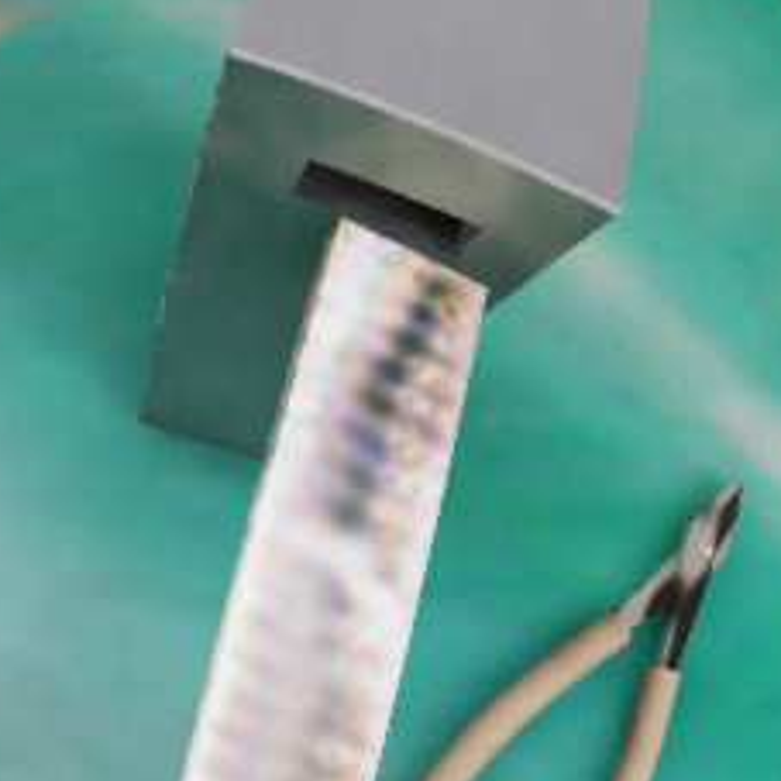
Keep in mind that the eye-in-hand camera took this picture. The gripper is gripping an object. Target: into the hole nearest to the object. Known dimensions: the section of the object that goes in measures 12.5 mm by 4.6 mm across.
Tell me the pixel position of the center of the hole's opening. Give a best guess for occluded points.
[386, 209]
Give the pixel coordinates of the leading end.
[408, 254]
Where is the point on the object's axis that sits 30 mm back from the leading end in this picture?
[306, 643]
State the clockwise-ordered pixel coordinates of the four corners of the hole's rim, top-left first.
[309, 159], [483, 228], [454, 256], [292, 193]
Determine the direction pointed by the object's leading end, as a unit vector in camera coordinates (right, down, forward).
[0.25, -0.97, 0.05]
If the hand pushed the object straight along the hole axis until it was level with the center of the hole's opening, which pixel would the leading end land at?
[412, 238]
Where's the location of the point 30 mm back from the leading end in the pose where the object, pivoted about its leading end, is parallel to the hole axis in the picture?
[300, 642]
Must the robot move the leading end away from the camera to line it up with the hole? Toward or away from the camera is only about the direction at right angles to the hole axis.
No
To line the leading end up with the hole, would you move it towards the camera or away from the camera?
Towards
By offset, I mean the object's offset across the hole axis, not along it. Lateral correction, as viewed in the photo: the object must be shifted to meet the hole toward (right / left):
Left
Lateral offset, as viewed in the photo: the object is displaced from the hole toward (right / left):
Right
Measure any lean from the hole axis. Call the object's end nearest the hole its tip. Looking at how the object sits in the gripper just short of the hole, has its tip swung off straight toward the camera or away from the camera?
Its tip has swung 4° toward the camera.
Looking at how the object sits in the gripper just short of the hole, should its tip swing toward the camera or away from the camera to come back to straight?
Its tip should swing 4° away from the camera.
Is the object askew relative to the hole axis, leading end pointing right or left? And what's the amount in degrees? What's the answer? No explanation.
Left, 1°
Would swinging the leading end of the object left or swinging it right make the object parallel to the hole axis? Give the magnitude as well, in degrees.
Right, 1°
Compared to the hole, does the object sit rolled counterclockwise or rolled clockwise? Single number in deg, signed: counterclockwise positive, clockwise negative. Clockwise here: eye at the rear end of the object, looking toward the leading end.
0
